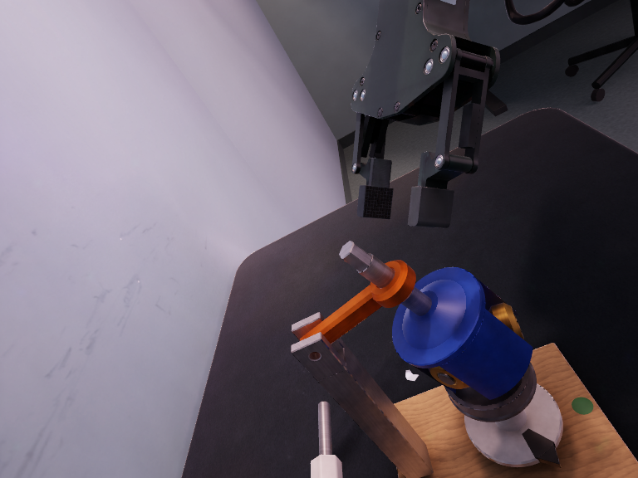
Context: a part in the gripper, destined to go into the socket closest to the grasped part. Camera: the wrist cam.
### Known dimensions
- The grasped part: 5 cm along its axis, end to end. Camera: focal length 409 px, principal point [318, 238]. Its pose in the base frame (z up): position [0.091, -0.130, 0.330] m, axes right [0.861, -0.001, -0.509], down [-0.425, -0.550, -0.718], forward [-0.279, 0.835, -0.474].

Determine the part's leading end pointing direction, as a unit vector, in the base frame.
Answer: [0.02, 1.00, 0.08]
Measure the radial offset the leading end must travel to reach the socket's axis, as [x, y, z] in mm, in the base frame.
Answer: [-2.5, -0.1, 3.5]
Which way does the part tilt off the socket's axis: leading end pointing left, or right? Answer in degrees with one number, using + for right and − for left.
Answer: 1
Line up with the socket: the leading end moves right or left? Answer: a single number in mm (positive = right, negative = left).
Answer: -4
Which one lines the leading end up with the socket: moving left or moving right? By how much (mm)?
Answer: left, 4 mm
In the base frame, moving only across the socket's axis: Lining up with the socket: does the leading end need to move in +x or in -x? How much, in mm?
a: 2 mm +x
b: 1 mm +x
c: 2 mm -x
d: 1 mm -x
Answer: c
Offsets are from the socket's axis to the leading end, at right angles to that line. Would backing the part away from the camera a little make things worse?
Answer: Yes
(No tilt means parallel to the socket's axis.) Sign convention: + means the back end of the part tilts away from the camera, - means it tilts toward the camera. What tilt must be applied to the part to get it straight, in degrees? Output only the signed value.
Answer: -5
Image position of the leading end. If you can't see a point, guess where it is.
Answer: [323, 403]
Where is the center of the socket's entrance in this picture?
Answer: [314, 356]
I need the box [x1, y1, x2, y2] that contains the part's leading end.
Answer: [318, 400, 329, 406]
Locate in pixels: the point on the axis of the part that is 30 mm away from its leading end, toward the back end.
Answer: [326, 465]
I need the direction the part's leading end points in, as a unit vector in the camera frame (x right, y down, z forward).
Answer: [-0.03, -0.61, 0.79]
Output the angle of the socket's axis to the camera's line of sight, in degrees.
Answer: 48°
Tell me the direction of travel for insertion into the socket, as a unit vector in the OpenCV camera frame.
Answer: [-0.03, -0.54, 0.84]
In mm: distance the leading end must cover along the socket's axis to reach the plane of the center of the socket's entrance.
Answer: 29 mm
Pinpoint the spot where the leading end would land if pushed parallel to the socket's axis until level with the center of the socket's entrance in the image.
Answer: [321, 358]
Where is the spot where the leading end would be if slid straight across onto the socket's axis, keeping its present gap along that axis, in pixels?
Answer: [316, 401]
